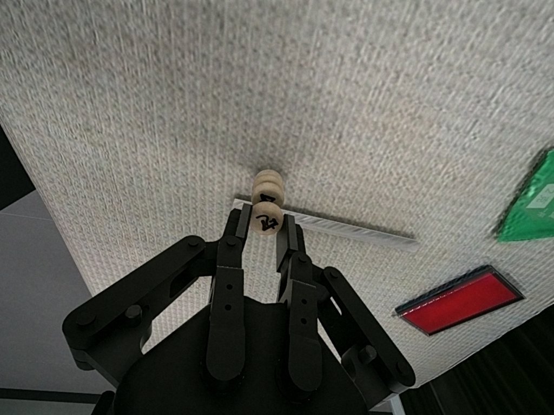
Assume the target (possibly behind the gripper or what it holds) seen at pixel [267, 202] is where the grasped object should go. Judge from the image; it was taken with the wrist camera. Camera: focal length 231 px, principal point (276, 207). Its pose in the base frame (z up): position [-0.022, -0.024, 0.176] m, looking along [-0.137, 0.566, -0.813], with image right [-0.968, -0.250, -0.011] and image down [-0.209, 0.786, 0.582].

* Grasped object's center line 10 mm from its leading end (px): (265, 222)
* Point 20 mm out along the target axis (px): (266, 219)
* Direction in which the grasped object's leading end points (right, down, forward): [0.01, -0.57, 0.82]
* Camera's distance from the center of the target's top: 17.2 cm
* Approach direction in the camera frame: [0.01, -0.58, 0.81]
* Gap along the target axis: 6.6 mm
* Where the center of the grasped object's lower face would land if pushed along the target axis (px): (266, 208)
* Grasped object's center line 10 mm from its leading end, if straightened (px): (265, 222)

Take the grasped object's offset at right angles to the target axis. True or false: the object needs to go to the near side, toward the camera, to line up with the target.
True

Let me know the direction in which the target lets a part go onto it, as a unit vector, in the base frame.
[0.00, 0.00, -1.00]

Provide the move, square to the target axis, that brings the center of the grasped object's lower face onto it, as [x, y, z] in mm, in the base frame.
[0.8, -5.6, 0.0]

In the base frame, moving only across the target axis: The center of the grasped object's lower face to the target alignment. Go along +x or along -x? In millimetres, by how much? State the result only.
+x, 0.8 mm

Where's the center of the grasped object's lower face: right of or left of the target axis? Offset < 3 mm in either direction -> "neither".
neither

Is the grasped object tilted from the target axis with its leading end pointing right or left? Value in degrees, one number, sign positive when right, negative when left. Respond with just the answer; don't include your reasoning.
0
